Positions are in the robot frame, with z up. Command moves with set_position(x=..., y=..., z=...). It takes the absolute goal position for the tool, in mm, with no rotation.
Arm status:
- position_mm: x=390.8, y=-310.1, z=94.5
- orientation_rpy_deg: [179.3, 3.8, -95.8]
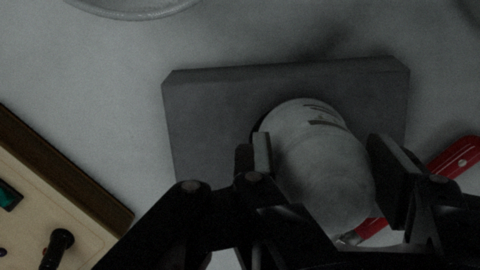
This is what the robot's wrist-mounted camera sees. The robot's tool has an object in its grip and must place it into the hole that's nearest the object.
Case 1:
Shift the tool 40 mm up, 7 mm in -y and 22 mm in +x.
set_position(x=412.8, y=-317.1, z=134.5)

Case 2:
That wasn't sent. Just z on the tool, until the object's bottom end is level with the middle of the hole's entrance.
set_position(x=390.8, y=-310.1, z=90.1)
